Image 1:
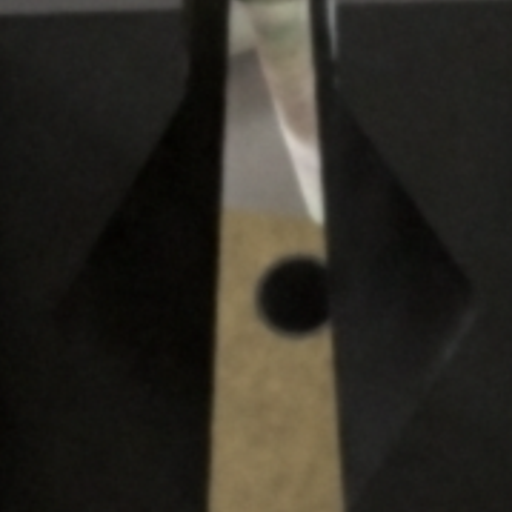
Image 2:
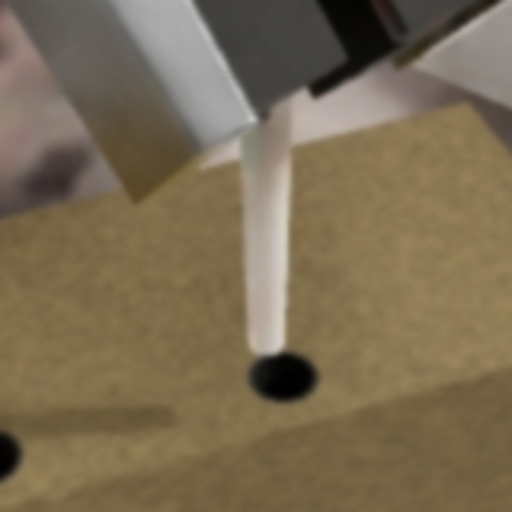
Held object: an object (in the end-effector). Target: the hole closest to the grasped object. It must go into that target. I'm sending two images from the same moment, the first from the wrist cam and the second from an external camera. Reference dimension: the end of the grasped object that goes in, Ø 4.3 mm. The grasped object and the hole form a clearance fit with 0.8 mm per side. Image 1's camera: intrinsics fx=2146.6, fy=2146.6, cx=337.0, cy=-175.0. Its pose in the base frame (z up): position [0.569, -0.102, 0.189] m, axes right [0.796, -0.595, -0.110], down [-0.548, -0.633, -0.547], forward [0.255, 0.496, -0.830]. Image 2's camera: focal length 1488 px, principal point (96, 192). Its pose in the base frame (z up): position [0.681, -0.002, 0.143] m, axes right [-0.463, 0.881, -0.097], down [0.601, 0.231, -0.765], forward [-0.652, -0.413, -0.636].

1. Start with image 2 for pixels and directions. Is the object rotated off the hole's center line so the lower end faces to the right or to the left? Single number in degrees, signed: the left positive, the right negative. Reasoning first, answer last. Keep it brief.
Lower end at (266, 342)
20 mm back along its center line: (262, 179)
If it were straight, that would be at (260, 173)
The difference has a component of 2.1 px to the right
At about 12.16 px/mm, that's 2.1 / 12.16 = 0.2 mm
Its upper end leans asin(0.2 / 20) = 1° that way, so its lower end points to the left
So: 1

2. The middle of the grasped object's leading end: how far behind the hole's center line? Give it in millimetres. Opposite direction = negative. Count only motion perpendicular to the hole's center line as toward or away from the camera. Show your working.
Image 2: lower end at (266, 342), hole at (283, 376)
Image 1: lower end at (330, 206), hole at (299, 296)
Let g be the gap along the axis, d the offset away from image 2's camera, and s the offset to the right in image 2
s ≈ -1.5 mm
In image 2 it looks 3.1 mm out along the axis: 0.68 g + 0.73 d + 0.01 s = 3.1
In image 1 it looks 5.3 mm out along the axis: 0.38 g - 0.62 d + 0.69 s = 5.3
Solving: g = 9.4 mm, d = -4.5 mm
So: -4.5

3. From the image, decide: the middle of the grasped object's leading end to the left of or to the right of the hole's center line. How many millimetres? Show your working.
Lower end at (266, 342), hole at (283, 376)
Gap along the axis ≈ 9.4 mm
Pushed straight in, it lands at (268, 411)
Its miss has a component of 15.5 px to the left
Scale that way ≈ 10.43 px/mm
Offset = 15.5 / 10.43 = 1.5 mm
So: Left, 1.5 mm

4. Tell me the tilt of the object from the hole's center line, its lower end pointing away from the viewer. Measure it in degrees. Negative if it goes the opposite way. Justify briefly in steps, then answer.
Lower end at (266, 342)
20 mm back along its center line: (262, 179)
If it were straight, that would be at (260, 173)
The difference has a component of 5.5 px toward the viewer
At about 7.67 px/mm, that's 5.5 / 7.67 = 0.7 mm
Its upper end leans asin(0.7 / 20) = 2° that way, so its lower end points away from the viewer
So: 2

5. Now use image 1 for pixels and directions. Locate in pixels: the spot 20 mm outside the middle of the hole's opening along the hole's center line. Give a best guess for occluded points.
(262, 188)

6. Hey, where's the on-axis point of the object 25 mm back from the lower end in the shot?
(290, 35)

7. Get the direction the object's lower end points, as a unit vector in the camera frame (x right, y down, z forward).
[0.10, 0.58, 0.81]

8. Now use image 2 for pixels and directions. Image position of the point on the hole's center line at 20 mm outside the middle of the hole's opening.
(279, 222)

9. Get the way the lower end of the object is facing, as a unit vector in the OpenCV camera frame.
[0.09, 0.74, 0.66]

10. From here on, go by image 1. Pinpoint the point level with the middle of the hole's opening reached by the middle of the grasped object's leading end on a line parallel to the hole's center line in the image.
(344, 255)
